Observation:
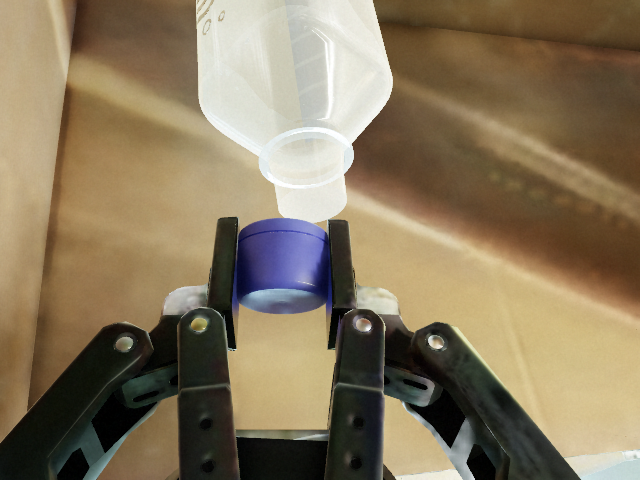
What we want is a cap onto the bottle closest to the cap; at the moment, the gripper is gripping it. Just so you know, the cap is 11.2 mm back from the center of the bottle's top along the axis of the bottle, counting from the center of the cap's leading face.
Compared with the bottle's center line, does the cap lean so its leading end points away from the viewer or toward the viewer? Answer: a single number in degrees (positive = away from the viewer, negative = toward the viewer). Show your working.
Leading end at [283, 237]
20 mm back along its center line: [282, 296]
If it were straight, that would be at [289, 294]
The difference has a component of 2.1 px away from the viewer
At about 1.33 px/mm, that's 2.1 / 1.33 = 1.6 mm
Its back end leans asin(1.6 / 20) = 5° that way, so its leading end points toward the viewer
Answer: -5

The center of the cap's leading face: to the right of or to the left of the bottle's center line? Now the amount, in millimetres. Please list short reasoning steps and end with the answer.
Leading end at [283, 237], bottle at [312, 205]
Gap along the axis ≈ 11.2 mm
Pushed straight on, it lands at [280, 207]
Its miss has a component of 32.7 px to the left
Scale that way ≈ 3.02 px/mm
Offset = 32.7 / 3.02 = 10.8 mm
Answer: 10.8 mm left

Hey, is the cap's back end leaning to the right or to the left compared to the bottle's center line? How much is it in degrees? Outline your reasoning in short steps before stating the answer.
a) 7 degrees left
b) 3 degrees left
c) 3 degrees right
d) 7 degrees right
Leading end at [283, 237]
20 mm back along its center line: [282, 296]
If it were straight, that would be at [289, 294]
The difference has a component of 7.7 px to the left
At about 3.29 px/mm, that's 7.7 / 3.29 = 2.3 mm
Its back end leans asin(2.3 / 20) = 7° that way, so its leading end points to the right
Answer: a

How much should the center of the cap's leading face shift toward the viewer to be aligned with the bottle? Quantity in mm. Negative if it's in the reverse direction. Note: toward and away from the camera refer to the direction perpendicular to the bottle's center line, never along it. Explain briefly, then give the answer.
Leading end at [283, 237], bottle at [312, 205]
Gap along the axis ≈ 11.2 mm
Pushed straight on, it lands at [280, 207]
Its miss has a component of 1.2 px toward the viewer
Scale that way ≈ 1.63 px/mm
Offset = 1.2 / 1.63 = 0.7 mm
Answer: -0.7
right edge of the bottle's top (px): [347, 200]
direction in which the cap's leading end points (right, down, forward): [-0.01, -0.91, 0.41]
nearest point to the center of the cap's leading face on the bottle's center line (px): [317, 234]
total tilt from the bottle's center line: 8 degrees
